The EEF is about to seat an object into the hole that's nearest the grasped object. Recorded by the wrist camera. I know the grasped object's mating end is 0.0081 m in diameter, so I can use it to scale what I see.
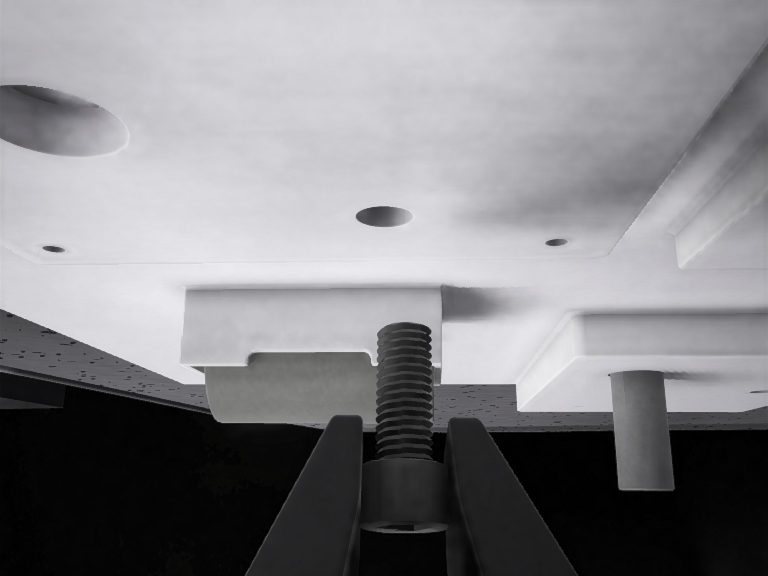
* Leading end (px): (404,331)
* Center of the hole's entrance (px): (384,217)
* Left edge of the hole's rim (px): (356,217)
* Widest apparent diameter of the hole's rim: 56 px
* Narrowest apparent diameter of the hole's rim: 20 px
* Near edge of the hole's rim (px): (384,207)
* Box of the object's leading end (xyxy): [377, 321, 431, 341]
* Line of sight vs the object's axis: 68 degrees
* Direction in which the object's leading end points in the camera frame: [0.01, -0.91, 0.42]
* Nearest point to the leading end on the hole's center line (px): (383,331)
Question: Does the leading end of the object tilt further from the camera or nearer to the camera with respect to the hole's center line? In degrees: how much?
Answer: Further, 10 degrees
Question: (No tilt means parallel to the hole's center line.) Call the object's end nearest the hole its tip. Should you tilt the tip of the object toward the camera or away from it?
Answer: toward
